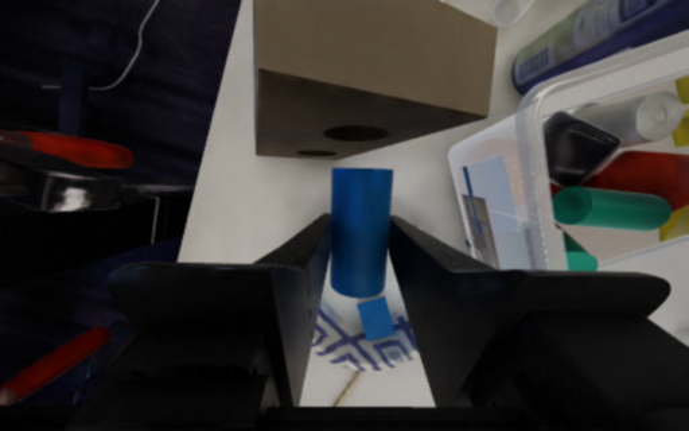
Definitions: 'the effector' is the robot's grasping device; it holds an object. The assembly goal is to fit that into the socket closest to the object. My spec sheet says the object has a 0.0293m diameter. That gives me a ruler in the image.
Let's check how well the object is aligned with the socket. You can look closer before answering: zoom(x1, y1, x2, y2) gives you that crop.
zoom(260, 50, 490, 280)
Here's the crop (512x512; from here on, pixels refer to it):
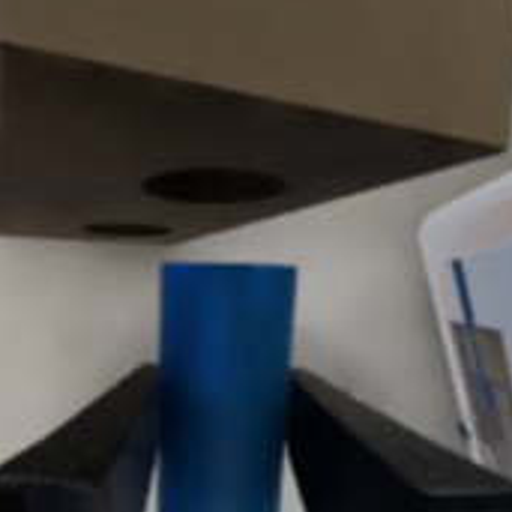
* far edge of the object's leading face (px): (227, 264)
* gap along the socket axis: 15 mm
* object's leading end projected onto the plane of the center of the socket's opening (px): (230, 189)

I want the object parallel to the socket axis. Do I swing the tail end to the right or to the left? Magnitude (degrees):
1° right
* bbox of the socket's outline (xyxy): [140, 168, 288, 203]
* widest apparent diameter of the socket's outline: 147 px
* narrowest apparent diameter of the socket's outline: 35 px
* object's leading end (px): (228, 264)
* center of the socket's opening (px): (213, 189)
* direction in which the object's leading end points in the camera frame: [0.03, -0.98, -0.21]

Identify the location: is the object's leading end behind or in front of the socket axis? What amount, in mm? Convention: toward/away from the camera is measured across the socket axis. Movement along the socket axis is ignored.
Can't tell exactly from this view: probably between 6 mm in front and 6 mm behind. A closer look or another angle would help.

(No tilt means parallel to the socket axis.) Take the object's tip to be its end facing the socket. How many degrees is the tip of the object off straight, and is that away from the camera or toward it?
4°, toward the camera

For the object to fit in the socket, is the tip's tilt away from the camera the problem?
No
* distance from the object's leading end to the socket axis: 3 mm
